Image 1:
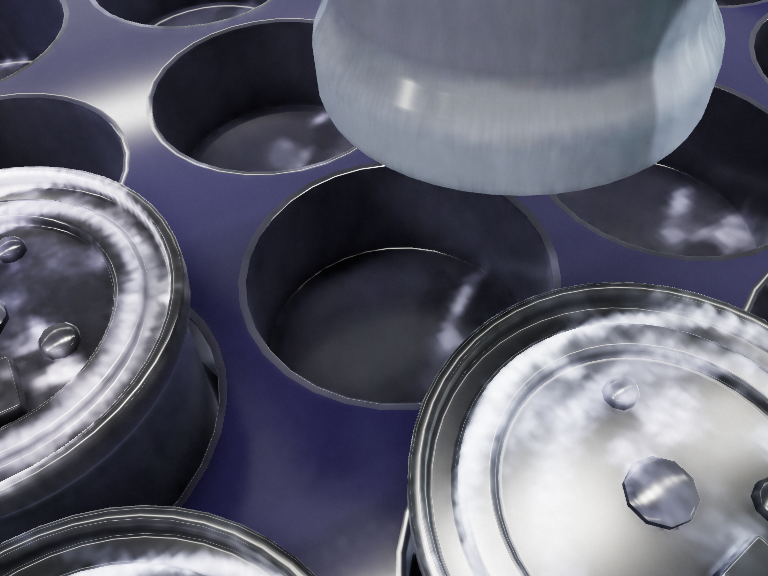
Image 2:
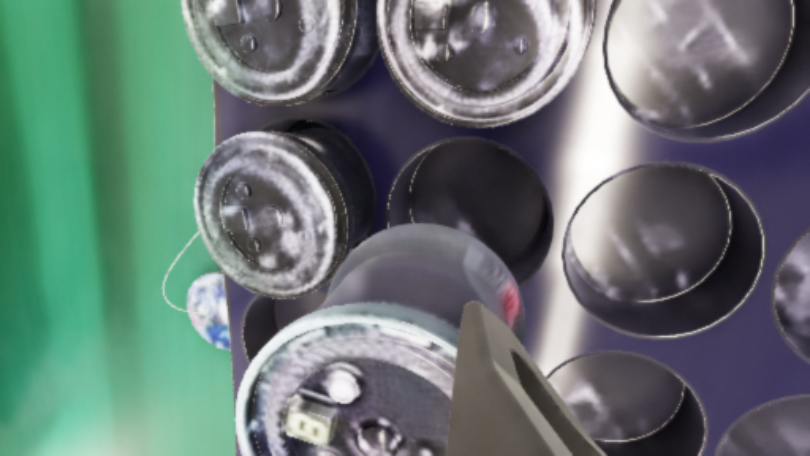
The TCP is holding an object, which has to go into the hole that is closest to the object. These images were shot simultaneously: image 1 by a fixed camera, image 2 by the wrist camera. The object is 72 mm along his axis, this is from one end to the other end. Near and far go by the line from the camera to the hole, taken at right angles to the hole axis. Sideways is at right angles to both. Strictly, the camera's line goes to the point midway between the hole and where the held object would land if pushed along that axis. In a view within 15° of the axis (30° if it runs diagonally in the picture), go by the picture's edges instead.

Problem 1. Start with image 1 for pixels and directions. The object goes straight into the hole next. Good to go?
No. Swing the object's rear end 2° to the right and 3° toward the viewer, pivoting on its leading end. Move the object 19.6 mm to the left and 7.9 mm toward the viewer. Then slide it straight in.
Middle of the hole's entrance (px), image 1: [399, 268]
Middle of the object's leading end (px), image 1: [506, 73]
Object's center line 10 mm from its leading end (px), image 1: [511, 23]
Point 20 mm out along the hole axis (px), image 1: [398, 209]
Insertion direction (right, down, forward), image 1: [0.02, 0.61, 0.79]
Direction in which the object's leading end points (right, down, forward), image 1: [0.05, 0.66, 0.75]
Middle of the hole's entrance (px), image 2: [466, 223]
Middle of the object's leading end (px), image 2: [426, 313]
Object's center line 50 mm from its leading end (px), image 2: [395, 395]
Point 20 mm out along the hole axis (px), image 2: [458, 237]
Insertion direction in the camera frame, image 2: [0.27, -0.29, 0.92]
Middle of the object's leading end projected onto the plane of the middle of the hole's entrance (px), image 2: [451, 265]
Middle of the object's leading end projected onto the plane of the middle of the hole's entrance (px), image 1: [482, 248]
